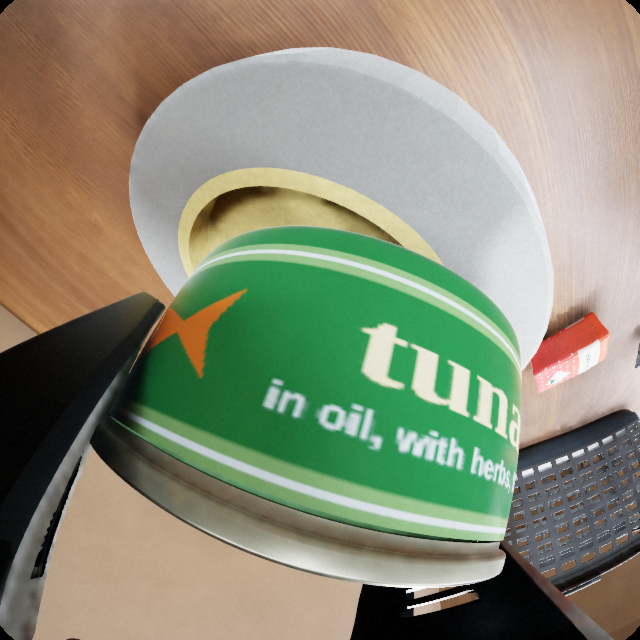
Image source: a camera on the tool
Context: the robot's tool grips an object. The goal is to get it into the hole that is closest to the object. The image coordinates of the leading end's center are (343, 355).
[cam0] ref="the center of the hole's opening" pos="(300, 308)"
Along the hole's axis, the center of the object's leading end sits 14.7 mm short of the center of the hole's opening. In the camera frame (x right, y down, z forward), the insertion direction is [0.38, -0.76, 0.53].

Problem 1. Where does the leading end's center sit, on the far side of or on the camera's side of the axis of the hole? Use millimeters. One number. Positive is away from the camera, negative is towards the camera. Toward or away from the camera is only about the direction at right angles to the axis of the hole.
-13.8

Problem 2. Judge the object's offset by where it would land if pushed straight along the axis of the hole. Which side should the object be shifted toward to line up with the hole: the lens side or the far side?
the far side

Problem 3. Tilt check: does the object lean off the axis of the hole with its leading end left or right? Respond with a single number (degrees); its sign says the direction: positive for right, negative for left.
-5

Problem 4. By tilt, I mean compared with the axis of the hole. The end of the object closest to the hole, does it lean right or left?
It leans left.

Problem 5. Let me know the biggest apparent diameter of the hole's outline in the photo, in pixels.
271 px

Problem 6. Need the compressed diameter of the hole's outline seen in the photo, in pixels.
161 px

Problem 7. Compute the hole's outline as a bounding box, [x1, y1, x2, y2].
[189, 187, 440, 381]

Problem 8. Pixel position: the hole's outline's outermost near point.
(338, 199)

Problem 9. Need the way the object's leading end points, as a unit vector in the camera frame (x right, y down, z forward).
[0.30, -0.79, 0.53]

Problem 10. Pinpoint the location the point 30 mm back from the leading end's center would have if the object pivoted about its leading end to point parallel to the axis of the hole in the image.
(285, 484)

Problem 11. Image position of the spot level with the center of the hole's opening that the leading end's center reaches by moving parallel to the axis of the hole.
(363, 306)

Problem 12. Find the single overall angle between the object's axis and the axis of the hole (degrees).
5 degrees
